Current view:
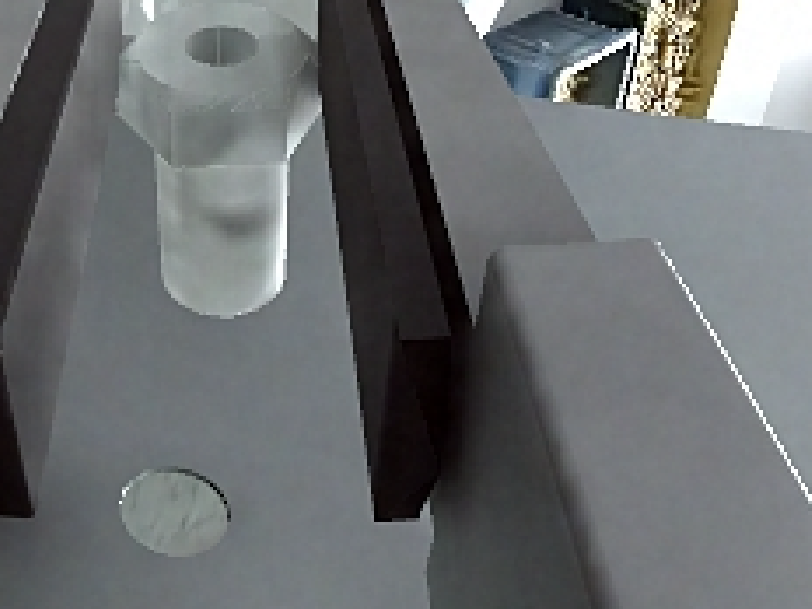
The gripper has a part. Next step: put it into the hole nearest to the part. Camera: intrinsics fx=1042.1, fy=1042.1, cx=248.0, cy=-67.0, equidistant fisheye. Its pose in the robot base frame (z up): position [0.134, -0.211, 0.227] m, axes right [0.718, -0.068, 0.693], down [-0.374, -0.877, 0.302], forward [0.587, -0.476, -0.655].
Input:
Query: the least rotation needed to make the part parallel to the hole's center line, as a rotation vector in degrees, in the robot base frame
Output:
[7, 0, -8]

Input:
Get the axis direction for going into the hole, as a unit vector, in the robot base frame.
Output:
[-0.22, -0.97, -0.14]
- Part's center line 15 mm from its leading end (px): (222, 148)

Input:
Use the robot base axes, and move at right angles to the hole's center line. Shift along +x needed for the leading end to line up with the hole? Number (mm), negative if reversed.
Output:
-5
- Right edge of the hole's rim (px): (229, 523)
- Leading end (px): (223, 277)
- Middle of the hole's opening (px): (175, 510)

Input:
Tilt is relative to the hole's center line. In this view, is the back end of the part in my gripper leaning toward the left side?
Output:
Yes

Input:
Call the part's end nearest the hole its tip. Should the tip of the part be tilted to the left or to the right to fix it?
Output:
The tip should be tilted to the left.
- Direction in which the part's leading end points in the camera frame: [-0.01, 0.90, 0.44]
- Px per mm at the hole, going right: 9.7

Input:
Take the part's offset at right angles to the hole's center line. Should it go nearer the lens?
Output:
Yes

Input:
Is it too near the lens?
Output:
No
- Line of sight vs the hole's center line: 33 degrees
